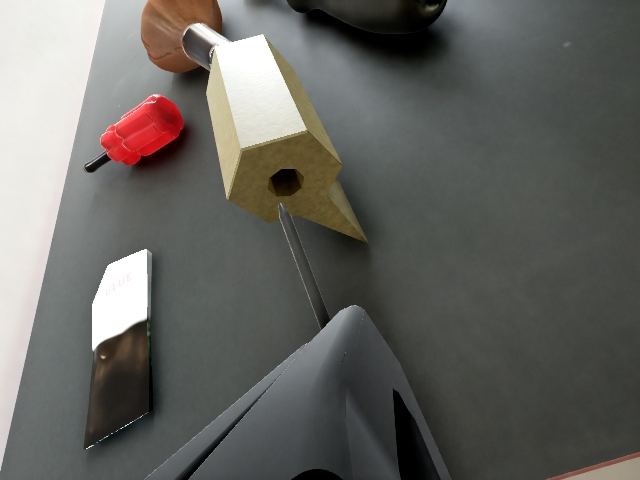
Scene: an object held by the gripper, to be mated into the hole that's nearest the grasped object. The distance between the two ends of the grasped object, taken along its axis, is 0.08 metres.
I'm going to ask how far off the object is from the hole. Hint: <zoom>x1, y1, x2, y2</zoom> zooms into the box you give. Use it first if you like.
<zoom>130, 40, 420, 330</zoom>
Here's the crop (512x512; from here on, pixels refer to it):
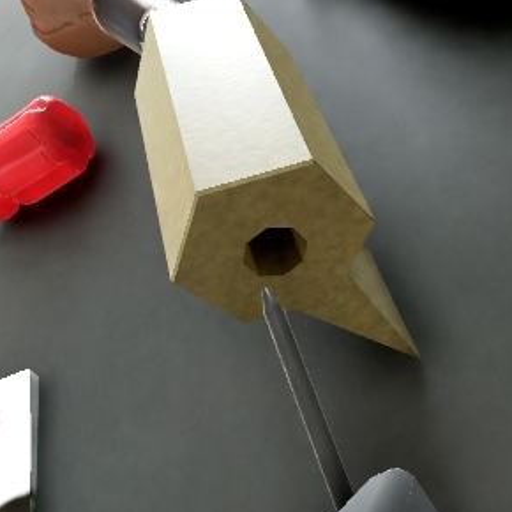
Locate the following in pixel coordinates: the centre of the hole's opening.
[275, 252]
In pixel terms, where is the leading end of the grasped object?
[265, 289]
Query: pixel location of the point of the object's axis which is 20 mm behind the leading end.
[329, 459]
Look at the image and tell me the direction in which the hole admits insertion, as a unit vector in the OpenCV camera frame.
[-0.29, -0.76, 0.58]
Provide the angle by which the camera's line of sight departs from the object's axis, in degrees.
61°
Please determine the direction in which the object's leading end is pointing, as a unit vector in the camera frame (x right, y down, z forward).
[-0.35, -0.86, 0.36]
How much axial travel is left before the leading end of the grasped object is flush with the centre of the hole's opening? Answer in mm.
9.6 mm
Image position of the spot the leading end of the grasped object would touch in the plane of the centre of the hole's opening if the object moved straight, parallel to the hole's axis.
[247, 231]
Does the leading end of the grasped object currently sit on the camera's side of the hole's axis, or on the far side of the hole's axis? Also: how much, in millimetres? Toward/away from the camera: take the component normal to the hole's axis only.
Camera's side, 4.6 mm
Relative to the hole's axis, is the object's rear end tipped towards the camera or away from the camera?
Away
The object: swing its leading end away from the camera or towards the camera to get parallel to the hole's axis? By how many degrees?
Away, 14°
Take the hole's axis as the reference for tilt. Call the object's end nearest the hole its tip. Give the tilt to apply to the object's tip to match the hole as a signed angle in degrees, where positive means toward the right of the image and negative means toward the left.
+2°
